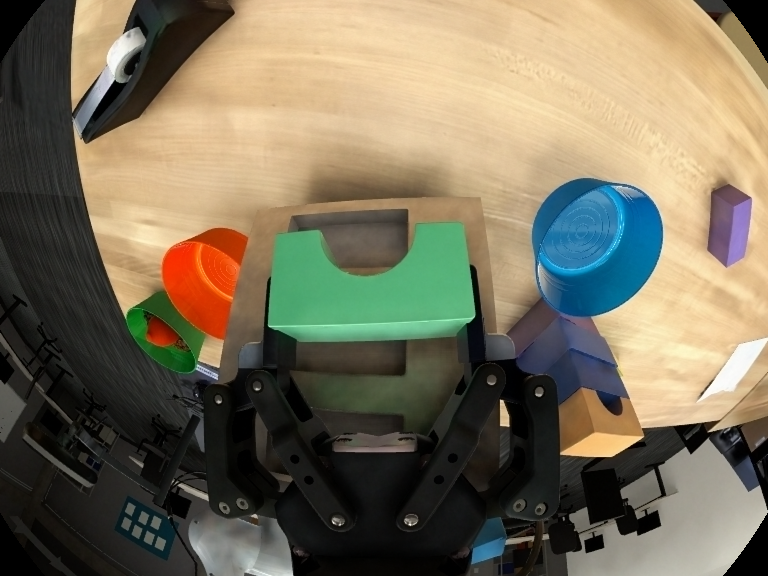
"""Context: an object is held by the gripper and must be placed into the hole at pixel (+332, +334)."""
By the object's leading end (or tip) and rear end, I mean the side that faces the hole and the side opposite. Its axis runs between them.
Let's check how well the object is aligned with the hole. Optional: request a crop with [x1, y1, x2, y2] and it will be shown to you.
[210, 120, 590, 500]
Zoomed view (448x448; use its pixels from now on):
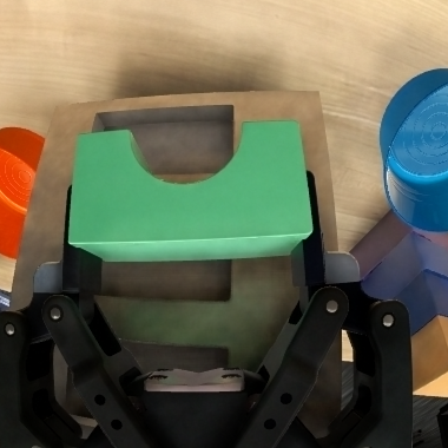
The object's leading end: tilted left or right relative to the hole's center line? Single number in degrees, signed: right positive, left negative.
-3
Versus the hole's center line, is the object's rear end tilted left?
No
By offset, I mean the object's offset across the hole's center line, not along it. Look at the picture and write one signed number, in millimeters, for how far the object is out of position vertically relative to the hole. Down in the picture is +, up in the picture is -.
-12.3 mm
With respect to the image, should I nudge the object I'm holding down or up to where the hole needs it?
down
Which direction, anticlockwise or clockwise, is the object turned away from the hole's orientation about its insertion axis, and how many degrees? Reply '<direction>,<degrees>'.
anticlockwise,4
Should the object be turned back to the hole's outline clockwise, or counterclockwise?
clockwise
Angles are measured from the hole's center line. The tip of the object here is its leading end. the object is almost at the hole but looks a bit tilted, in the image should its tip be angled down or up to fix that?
its tip should be angled down.
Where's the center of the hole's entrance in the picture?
[143, 253]
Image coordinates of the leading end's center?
[195, 213]
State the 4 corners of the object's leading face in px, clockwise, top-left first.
[110, 174], [283, 164], [292, 255], [105, 262]
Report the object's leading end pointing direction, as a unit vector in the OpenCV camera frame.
[0.08, 0.31, 0.95]
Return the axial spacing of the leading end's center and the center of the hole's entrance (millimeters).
13.6 mm
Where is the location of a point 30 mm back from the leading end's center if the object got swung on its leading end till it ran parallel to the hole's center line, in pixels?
[182, 179]
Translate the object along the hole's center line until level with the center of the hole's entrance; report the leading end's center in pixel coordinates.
[200, 224]
